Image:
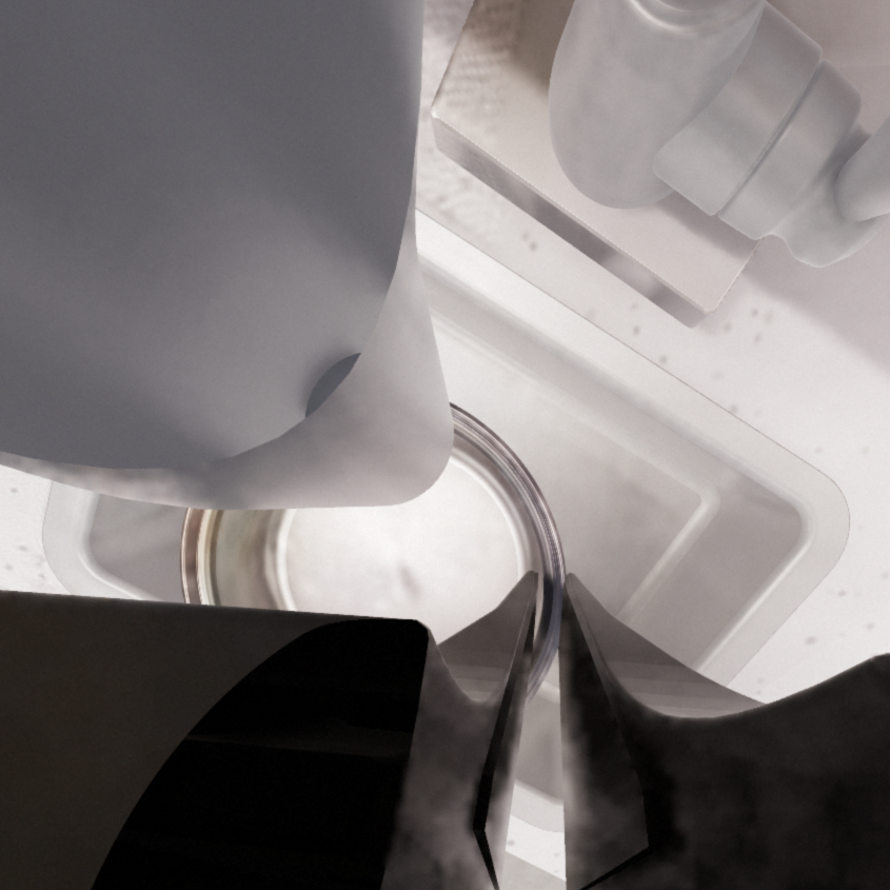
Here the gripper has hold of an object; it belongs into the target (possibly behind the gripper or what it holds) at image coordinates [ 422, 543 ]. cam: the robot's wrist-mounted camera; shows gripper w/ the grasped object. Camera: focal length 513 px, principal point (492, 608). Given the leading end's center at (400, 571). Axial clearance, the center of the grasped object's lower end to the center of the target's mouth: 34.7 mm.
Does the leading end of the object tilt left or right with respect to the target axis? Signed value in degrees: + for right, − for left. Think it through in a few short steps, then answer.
Leading end at (400, 571)
30 mm back along its center line: (367, 592)
If it were straight, that would be at (372, 608)
The difference has a component of 3.6 px left
At about 3.89 px/mm, that's 3.6 / 3.89 = 0.9 mm
Its rear end leans asin(0.9 / 30) = 2° that way, so its leading end points right
Answer: 2
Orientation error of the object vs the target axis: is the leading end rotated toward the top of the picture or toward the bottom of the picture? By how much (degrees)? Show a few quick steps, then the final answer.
Leading end at (400, 571)
30 mm back along its center line: (367, 592)
If it were straight, that would be at (372, 608)
The difference has a component of 15.7 px toward the top of the picture
At about 3.7 px/mm, that's 15.7 / 3.7 = 4.2 mm
Its rear end leans asin(4.2 / 30) = 8° that way, so its leading end points toward the bottom of the picture
Answer: Down, 8°
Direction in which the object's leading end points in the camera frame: [0.10, -0.24, 0.96]
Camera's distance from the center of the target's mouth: 19.3 cm
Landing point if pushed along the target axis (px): (422, 542)
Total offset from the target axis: 0.6 mm
